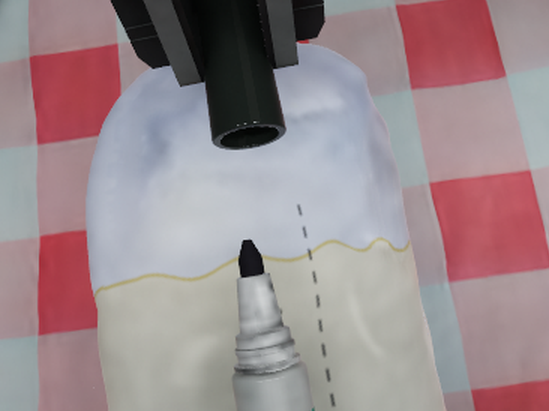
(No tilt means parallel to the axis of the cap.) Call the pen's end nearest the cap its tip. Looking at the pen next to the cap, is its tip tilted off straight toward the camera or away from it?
Its tip is tilted off toward the camera.
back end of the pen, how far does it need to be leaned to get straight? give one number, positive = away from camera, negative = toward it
-11°
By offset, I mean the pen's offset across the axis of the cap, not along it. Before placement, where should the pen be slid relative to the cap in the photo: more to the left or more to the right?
It should be slid more to the right.
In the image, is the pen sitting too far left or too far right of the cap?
Left
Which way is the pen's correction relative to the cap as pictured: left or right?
Right
